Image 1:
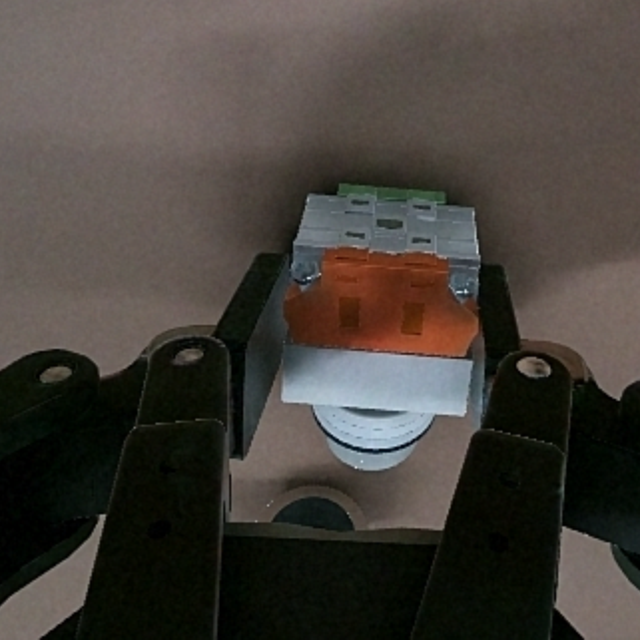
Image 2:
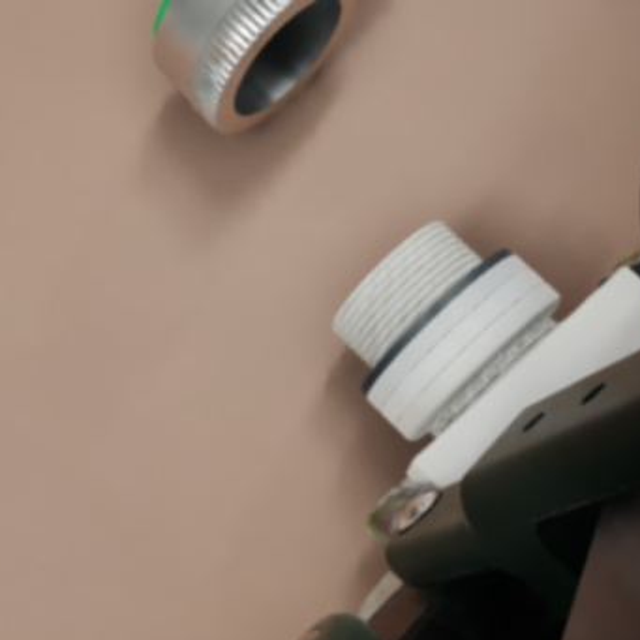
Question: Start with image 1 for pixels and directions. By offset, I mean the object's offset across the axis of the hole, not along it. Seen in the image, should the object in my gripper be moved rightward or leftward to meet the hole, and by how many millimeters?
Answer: Leftward, 12.9 mm
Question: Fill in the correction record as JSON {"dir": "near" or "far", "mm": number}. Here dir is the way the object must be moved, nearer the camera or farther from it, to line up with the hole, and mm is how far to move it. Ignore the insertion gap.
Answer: {"dir": "near", "mm": 2.0}
